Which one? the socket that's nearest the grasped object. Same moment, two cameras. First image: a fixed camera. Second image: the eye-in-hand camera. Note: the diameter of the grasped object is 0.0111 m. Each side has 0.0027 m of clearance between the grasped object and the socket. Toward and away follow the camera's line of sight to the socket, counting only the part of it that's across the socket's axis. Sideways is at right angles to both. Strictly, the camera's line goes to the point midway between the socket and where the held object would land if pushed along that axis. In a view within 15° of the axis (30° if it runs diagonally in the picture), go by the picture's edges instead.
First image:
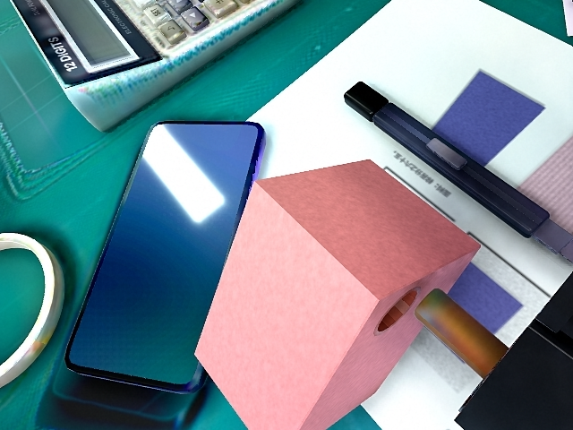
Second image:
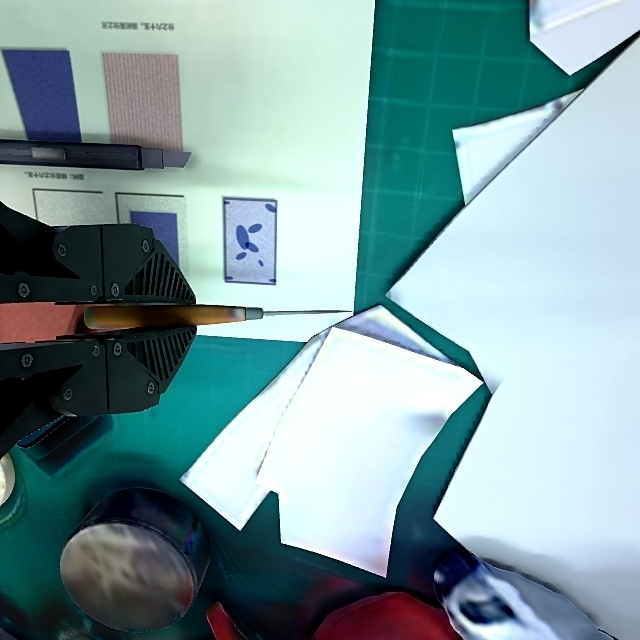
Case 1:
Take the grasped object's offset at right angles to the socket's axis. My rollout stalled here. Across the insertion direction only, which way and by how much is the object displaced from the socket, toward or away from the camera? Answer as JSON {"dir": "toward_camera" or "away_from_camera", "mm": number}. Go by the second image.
{"dir": "toward_camera", "mm": 4}
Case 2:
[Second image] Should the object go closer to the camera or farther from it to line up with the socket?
Farther
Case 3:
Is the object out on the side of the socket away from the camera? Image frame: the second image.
No
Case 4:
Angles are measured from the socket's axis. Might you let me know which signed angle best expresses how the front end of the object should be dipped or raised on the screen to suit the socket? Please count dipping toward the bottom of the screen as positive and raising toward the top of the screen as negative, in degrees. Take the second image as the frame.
-4°
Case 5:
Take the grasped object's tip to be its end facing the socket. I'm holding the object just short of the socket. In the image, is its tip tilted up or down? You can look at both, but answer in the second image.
Down
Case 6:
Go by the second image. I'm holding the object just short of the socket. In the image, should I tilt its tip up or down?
Up
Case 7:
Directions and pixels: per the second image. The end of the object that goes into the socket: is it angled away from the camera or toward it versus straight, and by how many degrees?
Toward the camera, 6°
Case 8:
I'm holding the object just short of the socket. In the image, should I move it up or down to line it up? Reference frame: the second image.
down
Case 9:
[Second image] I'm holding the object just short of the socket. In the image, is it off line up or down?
up
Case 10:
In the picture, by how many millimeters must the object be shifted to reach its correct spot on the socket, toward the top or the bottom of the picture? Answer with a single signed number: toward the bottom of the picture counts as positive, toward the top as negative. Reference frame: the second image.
+7 mm
